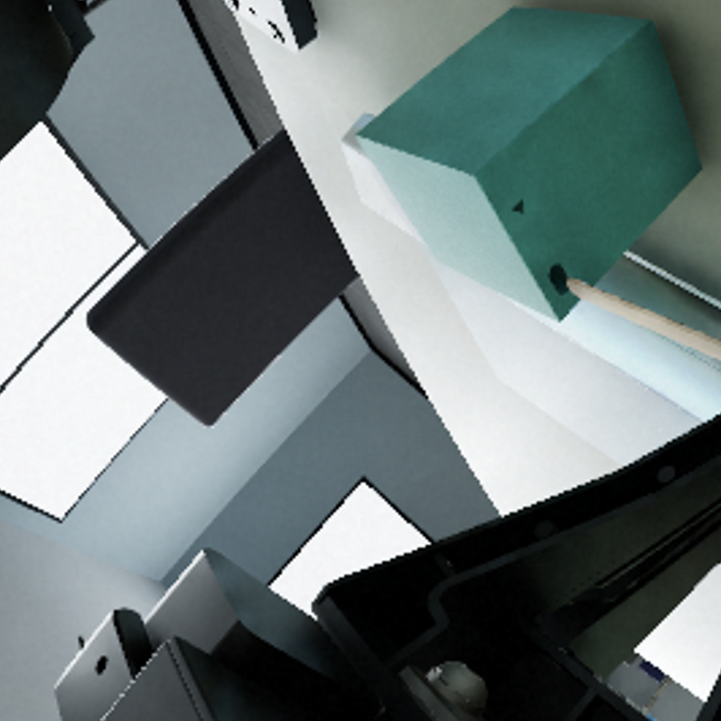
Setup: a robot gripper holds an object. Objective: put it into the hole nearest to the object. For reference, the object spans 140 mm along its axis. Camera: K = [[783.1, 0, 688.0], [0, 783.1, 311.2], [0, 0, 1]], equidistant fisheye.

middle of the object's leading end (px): [569, 284]
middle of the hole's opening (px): [559, 279]
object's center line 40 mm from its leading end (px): [708, 344]
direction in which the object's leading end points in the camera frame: [-0.71, -0.28, 0.65]
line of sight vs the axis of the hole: 46.6°
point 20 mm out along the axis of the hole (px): [627, 310]
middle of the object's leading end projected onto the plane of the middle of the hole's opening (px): [559, 280]
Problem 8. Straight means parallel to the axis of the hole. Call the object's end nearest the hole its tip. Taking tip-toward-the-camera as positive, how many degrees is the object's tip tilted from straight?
-6.7 degrees
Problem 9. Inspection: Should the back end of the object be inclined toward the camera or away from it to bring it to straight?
The back end should be inclined 6.7° away from the camera.
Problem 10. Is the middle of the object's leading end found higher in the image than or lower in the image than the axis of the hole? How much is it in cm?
lower, 0.02 cm
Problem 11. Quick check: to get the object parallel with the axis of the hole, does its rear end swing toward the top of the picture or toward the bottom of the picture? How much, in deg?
down, 0.5°
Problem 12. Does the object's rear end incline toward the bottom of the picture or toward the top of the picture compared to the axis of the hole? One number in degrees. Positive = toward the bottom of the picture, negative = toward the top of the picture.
-0.5
